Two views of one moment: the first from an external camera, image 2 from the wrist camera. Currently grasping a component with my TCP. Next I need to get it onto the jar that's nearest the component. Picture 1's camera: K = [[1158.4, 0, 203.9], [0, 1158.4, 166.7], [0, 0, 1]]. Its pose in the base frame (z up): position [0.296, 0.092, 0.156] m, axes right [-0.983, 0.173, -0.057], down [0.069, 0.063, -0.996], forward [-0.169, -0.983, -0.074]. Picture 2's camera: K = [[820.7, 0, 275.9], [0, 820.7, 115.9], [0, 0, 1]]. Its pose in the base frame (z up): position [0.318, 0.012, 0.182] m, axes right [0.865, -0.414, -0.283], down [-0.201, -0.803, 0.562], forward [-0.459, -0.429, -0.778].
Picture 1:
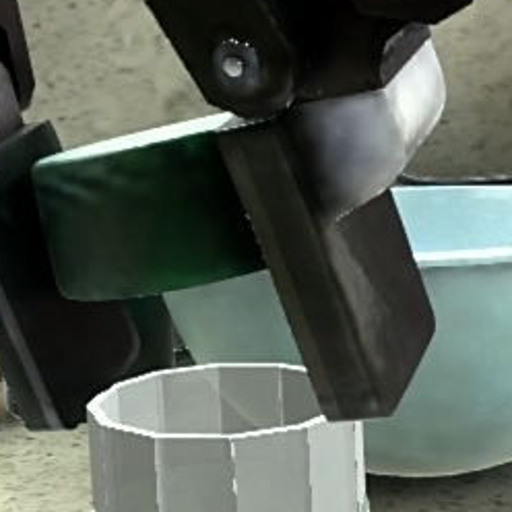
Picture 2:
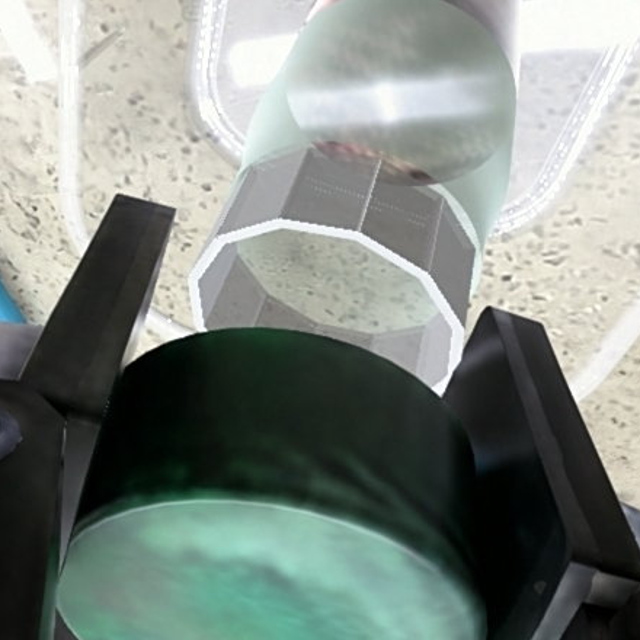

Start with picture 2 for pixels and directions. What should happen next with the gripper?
Swing the component's rear end 9° left and 5° away from the camera, pivoting on its leading end. Then push it straight on.

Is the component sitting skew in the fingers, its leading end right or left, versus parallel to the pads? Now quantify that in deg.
0°

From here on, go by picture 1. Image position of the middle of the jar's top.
(223, 396)

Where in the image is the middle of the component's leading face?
(213, 256)

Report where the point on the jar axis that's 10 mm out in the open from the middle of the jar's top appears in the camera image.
(219, 322)

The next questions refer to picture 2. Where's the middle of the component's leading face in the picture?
(281, 459)

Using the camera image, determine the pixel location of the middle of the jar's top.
(320, 328)

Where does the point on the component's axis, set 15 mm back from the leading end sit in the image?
(262, 601)

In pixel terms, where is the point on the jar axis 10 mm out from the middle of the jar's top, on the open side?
(300, 393)

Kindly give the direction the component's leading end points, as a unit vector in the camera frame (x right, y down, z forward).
[0.12, -0.53, 0.84]

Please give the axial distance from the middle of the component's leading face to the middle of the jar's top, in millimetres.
18.8 mm

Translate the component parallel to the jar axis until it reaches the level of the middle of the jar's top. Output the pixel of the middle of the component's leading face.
(322, 327)

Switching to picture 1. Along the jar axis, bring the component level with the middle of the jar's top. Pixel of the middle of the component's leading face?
(221, 396)

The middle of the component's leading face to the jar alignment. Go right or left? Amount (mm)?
Right, 0.3 mm

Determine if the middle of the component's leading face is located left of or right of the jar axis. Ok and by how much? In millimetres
Left, 0.3 mm
